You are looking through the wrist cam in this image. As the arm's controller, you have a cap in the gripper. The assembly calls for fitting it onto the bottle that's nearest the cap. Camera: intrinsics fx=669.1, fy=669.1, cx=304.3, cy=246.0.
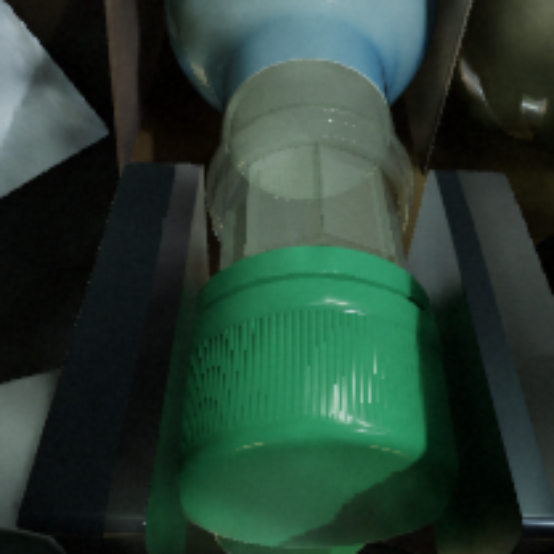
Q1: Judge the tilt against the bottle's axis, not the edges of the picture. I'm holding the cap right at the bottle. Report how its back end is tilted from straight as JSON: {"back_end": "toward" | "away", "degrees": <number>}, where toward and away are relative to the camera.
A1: {"back_end": "away", "degrees": 4}
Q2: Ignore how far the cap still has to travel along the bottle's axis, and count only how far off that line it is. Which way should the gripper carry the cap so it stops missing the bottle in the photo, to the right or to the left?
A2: It should carry it to the right.
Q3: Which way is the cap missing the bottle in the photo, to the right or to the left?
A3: It's missing it to the left.
